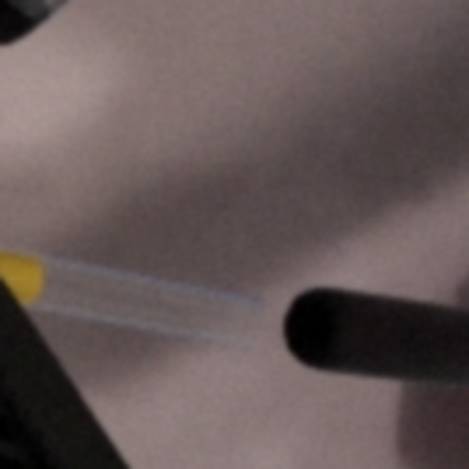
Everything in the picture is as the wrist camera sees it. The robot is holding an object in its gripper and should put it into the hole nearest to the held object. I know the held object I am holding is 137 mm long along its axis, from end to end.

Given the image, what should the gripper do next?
Swing the object's tail end 5° to the near side, pivoting on its leading end. Shift the object 1 mm toward the top of the picture. Then push it straight in.
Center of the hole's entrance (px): x=311, y=327
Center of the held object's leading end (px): x=255, y=324
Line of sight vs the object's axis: 48°
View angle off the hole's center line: 41°
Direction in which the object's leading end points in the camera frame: [0.81, 0.24, 0.54]
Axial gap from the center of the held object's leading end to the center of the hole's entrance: 9 mm
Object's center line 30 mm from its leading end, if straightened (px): x=51, y=290
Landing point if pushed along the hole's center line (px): x=308, y=333
